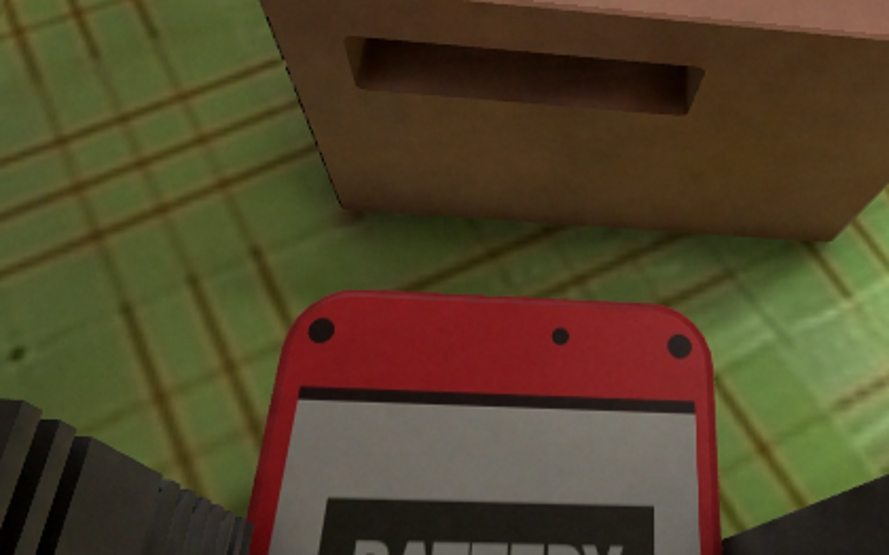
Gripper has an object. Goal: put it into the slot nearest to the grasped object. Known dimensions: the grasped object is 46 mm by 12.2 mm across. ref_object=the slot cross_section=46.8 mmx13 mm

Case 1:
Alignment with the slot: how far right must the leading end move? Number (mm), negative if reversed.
0
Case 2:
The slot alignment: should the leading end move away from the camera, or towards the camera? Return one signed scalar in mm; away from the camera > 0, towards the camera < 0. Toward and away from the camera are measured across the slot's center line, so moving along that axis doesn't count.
0
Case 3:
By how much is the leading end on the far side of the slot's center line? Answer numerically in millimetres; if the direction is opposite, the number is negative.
0
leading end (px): (507, 309)
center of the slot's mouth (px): (526, 78)
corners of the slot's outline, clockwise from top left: (341, 35), (707, 67), (686, 116), (356, 89)
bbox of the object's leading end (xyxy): [318, 283, 689, 331]
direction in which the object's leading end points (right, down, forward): [0.01, -0.87, 0.49]
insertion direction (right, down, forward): [0.02, -0.87, 0.48]
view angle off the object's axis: 73 deg
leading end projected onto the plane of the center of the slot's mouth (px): (526, 77)
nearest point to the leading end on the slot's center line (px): (507, 310)
